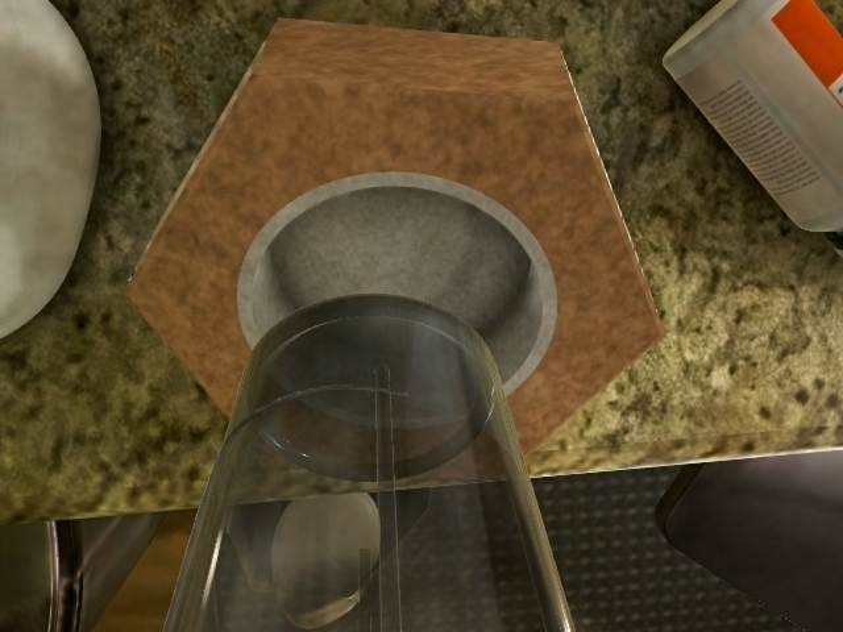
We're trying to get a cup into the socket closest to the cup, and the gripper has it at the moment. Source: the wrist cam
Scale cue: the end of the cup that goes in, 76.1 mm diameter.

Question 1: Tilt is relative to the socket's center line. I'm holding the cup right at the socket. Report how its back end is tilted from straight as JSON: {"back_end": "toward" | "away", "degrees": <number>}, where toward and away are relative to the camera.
{"back_end": "away", "degrees": 3}
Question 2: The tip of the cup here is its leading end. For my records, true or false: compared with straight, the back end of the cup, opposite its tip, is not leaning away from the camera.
False
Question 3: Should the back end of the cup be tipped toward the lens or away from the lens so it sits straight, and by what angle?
Toward the lens, 3°
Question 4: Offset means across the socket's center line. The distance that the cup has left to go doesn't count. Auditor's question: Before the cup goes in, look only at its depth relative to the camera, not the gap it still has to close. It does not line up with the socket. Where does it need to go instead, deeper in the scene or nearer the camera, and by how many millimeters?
Nearer the camera, 20.8 mm
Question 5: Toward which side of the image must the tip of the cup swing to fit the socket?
Right
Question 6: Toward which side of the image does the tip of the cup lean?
Left
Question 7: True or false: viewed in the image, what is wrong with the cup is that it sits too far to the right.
False
